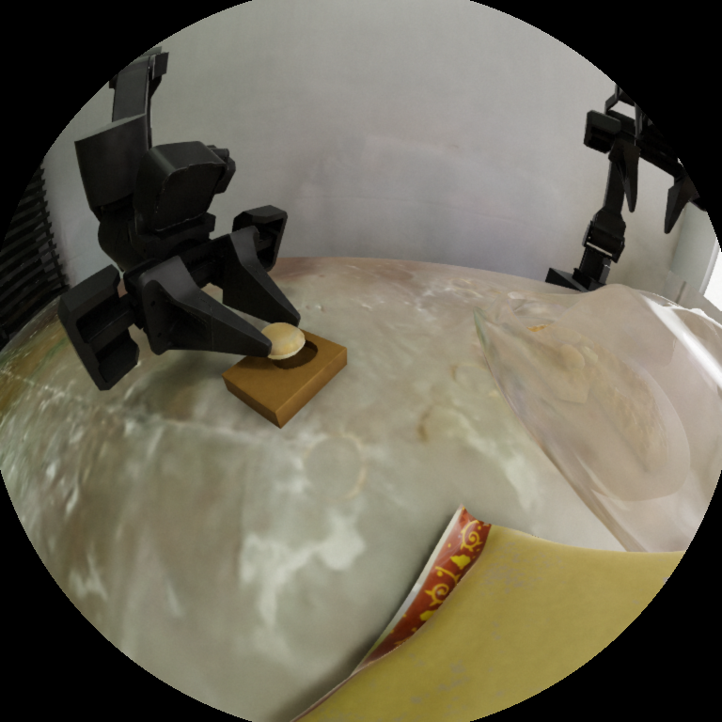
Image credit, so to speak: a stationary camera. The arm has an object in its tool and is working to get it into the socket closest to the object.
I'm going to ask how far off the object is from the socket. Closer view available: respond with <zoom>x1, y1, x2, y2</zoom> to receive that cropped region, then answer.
<zoom>240, 290, 360, 410</zoom>
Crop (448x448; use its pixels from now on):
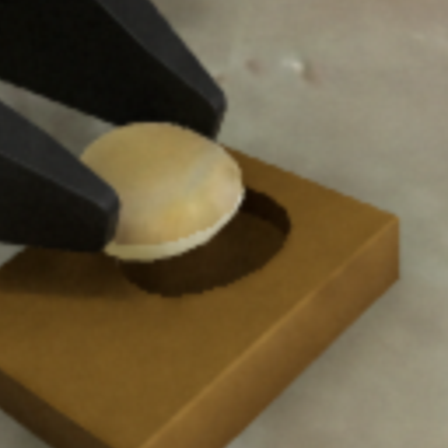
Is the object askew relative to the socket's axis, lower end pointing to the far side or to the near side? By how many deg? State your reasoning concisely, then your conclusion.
Lower end at (154, 209)
10 mm back along its center line: (152, 159)
If it were straight, that would be at (145, 157)
The difference has a component of 3.0 px to the near side
At about 3.48 px/mm, that's 3.0 / 3.48 = 0.9 mm
Its top leans asin(0.9 / 10) = 5° that way, so its lower end points to the far side
Answer: Far side, 5 deg
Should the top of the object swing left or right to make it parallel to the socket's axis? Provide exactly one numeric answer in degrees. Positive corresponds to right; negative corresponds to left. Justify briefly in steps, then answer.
Lower end at (154, 209)
10 mm back along its center line: (152, 159)
If it were straight, that would be at (145, 157)
The difference has a component of 7.2 px right
At about 6.41 px/mm, that's 7.2 / 6.41 = 1.1 mm
Its top leans asin(1.1 / 10) = 6° that way, so its lower end points left
Answer: -6
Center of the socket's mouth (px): (196, 232)
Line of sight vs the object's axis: 50 deg
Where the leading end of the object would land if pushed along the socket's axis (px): (160, 240)
